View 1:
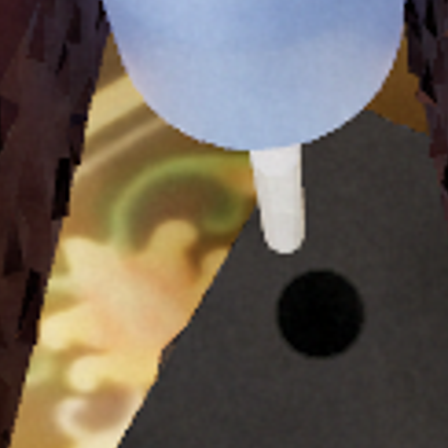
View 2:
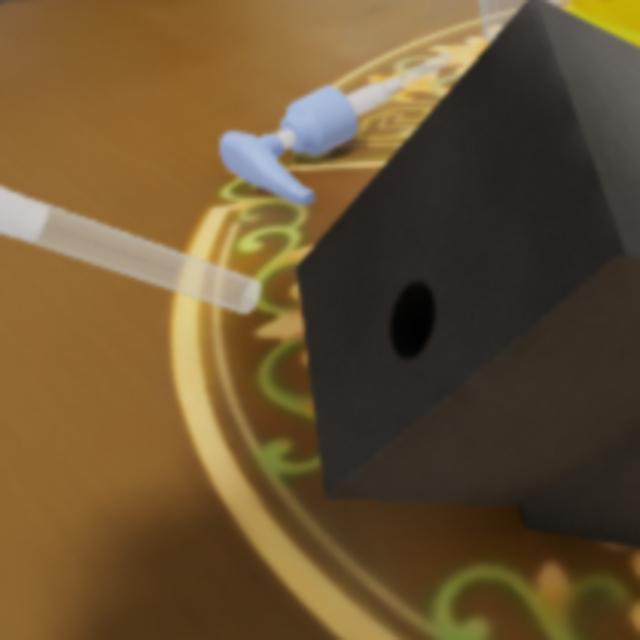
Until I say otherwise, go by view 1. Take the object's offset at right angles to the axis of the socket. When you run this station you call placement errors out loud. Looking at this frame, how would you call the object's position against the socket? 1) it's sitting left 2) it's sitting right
1
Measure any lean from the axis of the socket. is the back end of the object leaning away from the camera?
no
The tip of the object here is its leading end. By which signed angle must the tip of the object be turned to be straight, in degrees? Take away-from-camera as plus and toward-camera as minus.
-8.7°
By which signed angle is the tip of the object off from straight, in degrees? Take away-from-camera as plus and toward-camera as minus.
+8.7°
